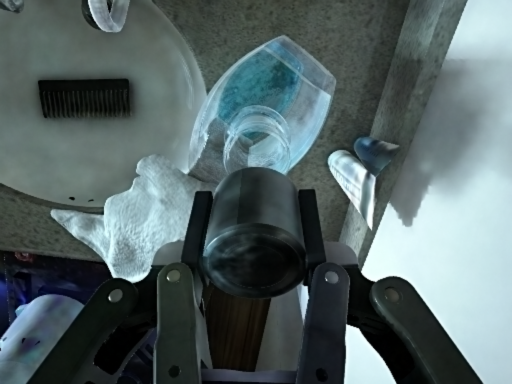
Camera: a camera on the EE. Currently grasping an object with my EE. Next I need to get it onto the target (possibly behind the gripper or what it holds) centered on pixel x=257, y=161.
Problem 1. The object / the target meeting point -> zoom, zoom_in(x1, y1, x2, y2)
zoom_in(170, 70, 390, 290)
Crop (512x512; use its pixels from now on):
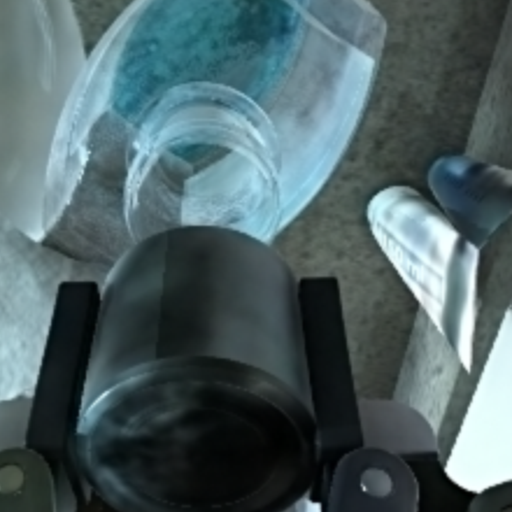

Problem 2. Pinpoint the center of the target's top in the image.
(203, 212)

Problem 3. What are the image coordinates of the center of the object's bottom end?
(202, 310)

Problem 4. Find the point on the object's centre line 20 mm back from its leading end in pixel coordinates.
(199, 372)

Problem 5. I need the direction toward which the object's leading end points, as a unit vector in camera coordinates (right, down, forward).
[0.02, -0.56, 0.83]

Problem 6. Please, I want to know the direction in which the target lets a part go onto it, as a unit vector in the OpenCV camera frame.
[0.01, -0.44, 0.90]

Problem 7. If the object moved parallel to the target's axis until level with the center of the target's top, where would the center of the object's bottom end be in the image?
(202, 281)

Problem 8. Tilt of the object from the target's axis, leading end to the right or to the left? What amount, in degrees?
1 degree right

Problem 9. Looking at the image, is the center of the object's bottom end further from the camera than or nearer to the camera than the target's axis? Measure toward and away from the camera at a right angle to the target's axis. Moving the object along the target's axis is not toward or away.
Further

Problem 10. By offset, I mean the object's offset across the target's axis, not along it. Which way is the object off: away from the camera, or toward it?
away

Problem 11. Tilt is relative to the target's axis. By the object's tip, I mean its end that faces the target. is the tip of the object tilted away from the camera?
no
